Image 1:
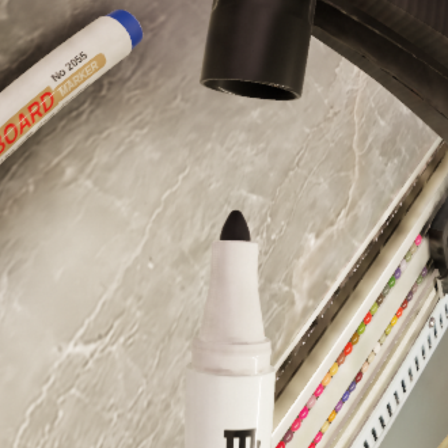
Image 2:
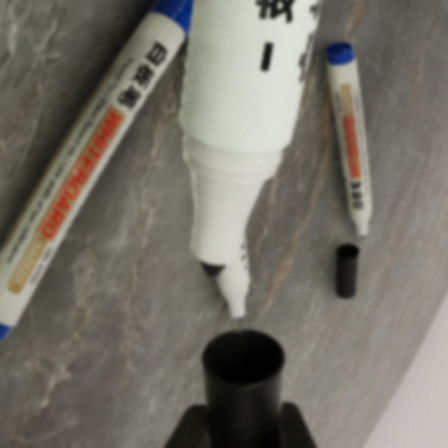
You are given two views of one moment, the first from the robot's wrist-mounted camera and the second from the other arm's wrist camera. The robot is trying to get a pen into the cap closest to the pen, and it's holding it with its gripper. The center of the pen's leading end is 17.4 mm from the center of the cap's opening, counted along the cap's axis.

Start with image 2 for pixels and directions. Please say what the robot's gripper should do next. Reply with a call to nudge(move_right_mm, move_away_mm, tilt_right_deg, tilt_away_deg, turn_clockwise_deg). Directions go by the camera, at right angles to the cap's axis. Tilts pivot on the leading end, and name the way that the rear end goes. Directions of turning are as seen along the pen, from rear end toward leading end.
nudge(4.6, 0.6, -10, 7, 0)
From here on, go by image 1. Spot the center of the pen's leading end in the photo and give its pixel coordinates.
(236, 209)
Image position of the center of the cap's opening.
(250, 90)
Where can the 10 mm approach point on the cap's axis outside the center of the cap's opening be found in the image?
(239, 159)
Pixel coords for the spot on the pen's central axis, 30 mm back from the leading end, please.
(229, 406)
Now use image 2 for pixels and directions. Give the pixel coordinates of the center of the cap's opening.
(243, 356)
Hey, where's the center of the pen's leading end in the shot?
(210, 275)
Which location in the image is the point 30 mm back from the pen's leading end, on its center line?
(244, 78)
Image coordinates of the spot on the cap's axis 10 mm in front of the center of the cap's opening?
(242, 311)
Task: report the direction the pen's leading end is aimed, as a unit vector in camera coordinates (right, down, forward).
[-0.15, 0.85, 0.50]
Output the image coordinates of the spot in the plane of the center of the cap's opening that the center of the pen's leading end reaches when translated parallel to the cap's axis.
(216, 359)
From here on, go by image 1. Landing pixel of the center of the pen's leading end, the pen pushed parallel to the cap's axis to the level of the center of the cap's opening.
(253, 95)
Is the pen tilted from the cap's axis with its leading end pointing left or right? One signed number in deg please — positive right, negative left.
-6
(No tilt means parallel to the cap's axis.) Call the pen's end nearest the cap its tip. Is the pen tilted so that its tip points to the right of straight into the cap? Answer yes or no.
no
